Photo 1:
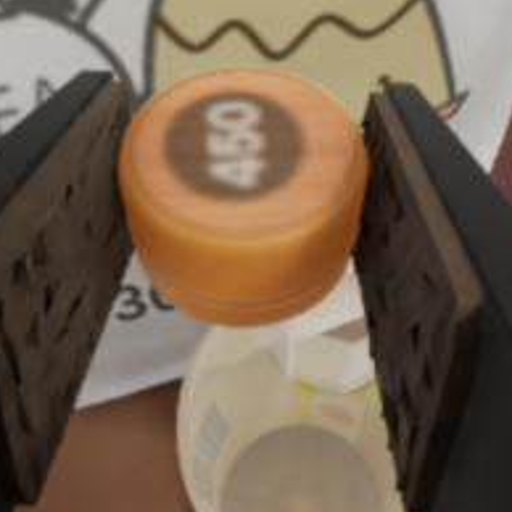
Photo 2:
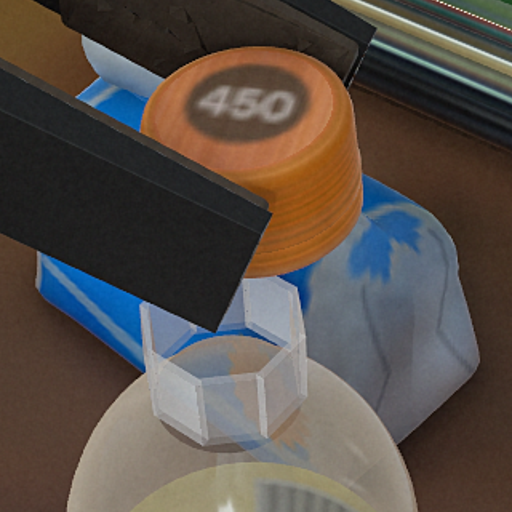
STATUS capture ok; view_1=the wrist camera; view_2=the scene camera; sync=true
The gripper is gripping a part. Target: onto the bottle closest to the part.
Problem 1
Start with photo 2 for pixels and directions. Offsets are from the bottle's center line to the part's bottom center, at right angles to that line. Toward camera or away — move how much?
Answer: 13.0 mm toward the camera.

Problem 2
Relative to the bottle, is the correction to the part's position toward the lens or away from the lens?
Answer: Toward the lens

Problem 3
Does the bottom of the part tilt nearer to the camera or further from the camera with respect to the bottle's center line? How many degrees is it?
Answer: 0 deg

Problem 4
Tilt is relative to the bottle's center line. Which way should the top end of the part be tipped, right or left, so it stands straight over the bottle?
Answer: It should be tipped right.
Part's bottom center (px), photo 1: (245, 228)
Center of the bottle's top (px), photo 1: (339, 277)
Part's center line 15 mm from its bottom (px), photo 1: (244, 162)
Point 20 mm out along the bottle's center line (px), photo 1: (353, 195)
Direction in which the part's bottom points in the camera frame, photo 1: [-0.04, 0.59, 0.80]
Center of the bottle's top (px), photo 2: (221, 320)
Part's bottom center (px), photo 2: (259, 204)
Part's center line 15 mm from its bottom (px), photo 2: (247, 128)
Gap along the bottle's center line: 11.3 mm
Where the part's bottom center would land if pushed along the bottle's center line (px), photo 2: (262, 256)
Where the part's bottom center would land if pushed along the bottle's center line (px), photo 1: (247, 272)
